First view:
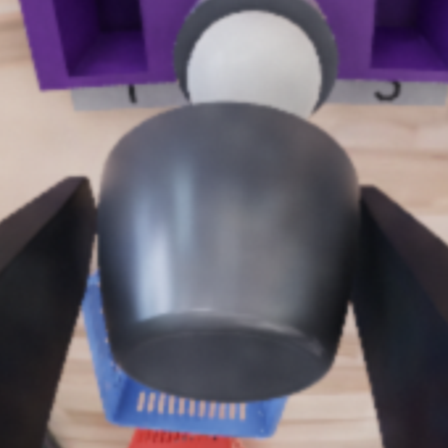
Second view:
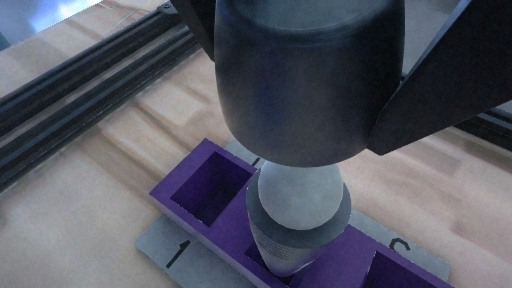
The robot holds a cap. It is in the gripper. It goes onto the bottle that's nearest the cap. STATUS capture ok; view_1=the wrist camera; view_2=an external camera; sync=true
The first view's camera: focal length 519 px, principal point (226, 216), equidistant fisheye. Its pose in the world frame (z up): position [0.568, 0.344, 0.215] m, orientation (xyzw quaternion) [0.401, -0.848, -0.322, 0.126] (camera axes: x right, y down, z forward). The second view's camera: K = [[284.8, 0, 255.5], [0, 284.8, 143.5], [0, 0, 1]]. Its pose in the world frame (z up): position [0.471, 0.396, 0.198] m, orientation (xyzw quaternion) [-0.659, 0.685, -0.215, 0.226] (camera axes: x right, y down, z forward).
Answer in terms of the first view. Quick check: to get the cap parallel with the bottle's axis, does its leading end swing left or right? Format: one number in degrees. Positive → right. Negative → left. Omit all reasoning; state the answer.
0.7
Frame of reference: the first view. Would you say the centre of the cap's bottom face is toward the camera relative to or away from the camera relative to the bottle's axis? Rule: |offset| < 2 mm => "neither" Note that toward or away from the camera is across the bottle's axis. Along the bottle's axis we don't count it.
neither
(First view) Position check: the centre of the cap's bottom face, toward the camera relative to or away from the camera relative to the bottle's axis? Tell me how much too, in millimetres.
away, 1 mm
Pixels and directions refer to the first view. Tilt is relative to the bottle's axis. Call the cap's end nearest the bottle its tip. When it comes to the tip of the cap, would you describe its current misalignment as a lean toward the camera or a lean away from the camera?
Toward
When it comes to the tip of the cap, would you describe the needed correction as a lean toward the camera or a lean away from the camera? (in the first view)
Away
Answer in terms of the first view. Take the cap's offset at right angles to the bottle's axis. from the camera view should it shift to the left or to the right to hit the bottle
to the right
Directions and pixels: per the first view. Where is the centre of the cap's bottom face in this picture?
(229, 202)
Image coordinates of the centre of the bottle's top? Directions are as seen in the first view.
(253, 108)
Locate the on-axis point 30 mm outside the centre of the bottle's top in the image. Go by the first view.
(253, 189)
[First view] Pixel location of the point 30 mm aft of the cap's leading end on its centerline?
(222, 364)
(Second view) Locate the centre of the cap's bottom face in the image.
(303, 89)
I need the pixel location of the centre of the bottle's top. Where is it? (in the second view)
(304, 163)
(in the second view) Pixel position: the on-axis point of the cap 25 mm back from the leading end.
(305, 6)
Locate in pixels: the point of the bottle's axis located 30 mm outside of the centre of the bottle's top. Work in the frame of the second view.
(316, 103)
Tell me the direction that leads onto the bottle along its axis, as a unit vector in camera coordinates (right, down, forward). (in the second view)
[0.03, 0.59, 0.81]
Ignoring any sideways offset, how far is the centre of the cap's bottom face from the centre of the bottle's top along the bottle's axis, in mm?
33 mm
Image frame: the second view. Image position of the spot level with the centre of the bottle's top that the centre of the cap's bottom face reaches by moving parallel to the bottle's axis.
(293, 158)
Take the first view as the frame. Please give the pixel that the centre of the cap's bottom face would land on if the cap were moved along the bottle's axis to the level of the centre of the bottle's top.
(235, 110)
